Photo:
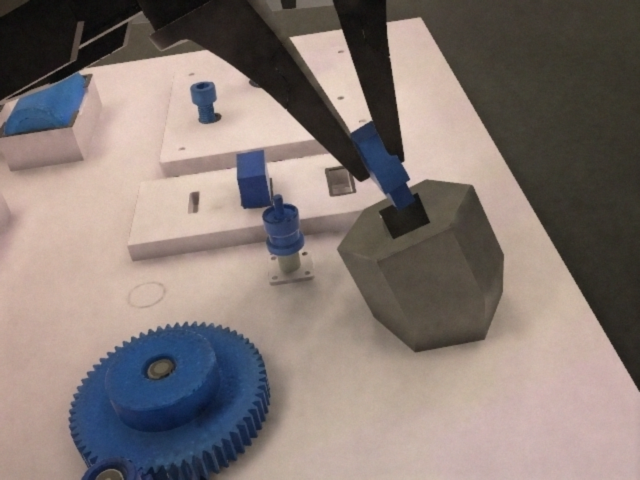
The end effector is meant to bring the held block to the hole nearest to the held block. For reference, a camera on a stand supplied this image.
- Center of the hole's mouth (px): (403, 216)
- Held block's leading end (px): (397, 194)
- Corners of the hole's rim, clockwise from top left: (378, 211), (417, 192), (430, 222), (387, 242)
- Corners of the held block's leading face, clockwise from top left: (379, 189), (395, 179), (415, 200), (398, 211)
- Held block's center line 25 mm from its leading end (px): (366, 135)
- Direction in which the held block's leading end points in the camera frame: [0.45, 0.72, 0.52]
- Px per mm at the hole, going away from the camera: 1.2
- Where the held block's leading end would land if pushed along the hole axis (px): (404, 209)
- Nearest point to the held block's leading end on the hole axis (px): (395, 202)

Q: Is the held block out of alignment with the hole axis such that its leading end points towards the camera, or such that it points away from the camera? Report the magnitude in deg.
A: Away, 10 degrees

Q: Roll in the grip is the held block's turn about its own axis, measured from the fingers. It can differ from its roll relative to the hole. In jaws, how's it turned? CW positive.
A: -10°

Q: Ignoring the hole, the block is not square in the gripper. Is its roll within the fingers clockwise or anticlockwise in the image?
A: Anticlockwise

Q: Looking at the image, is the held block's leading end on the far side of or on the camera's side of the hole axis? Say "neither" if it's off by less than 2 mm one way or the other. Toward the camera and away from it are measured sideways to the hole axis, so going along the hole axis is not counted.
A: Far side

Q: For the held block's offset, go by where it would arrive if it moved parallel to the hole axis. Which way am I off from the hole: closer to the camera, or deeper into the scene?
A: Deeper into the scene.

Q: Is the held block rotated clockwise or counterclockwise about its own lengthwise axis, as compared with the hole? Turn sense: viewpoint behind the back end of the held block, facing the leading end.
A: Counterclockwise

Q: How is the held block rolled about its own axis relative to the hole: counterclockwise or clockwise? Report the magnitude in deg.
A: Counterclockwise, 10 degrees
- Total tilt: 10 degrees
